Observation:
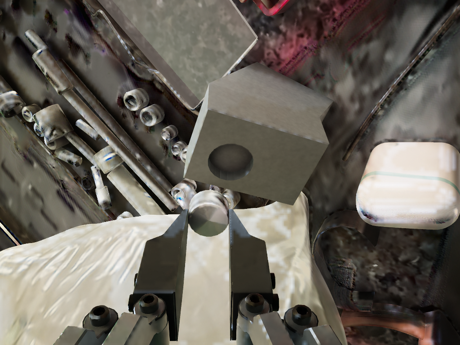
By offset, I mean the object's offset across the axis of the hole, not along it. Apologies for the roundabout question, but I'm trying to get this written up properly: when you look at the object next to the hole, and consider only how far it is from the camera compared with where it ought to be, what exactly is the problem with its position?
It's too far from the camera

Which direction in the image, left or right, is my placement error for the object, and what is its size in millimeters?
Left, 10 mm

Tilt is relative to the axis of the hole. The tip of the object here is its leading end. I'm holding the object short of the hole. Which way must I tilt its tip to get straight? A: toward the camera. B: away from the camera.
A

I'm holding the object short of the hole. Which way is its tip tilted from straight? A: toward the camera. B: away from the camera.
B

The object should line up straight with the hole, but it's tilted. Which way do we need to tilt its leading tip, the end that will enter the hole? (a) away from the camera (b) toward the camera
b
